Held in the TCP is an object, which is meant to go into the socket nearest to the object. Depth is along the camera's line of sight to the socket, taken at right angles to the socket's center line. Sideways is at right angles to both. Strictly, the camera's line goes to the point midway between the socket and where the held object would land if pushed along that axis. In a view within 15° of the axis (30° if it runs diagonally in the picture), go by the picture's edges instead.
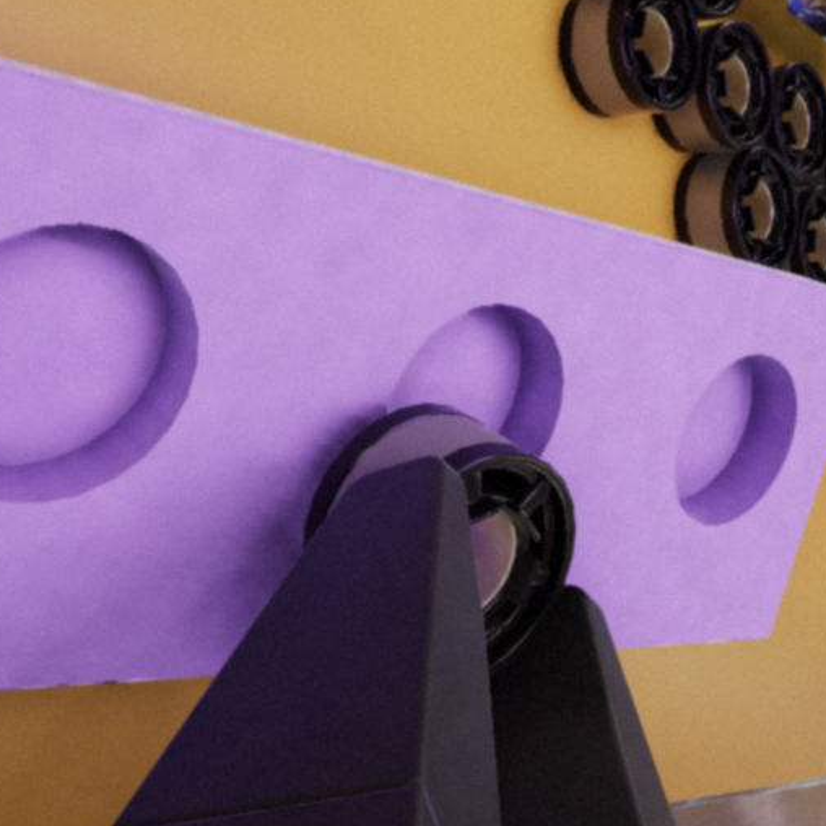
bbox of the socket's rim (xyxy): [382, 303, 563, 517]
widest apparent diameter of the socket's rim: 228 px
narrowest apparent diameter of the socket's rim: 162 px
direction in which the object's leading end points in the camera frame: [-0.57, -0.21, 0.79]

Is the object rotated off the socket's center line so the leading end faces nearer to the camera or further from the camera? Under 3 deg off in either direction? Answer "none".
none
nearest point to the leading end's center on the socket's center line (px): [506, 429]
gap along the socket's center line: 0.54 cm
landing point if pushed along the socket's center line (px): [378, 492]
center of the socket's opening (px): [478, 412]
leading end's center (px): [404, 513]

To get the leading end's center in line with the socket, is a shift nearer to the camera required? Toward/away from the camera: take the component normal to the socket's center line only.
no
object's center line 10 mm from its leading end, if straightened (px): [457, 557]

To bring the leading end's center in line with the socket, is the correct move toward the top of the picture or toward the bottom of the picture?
up
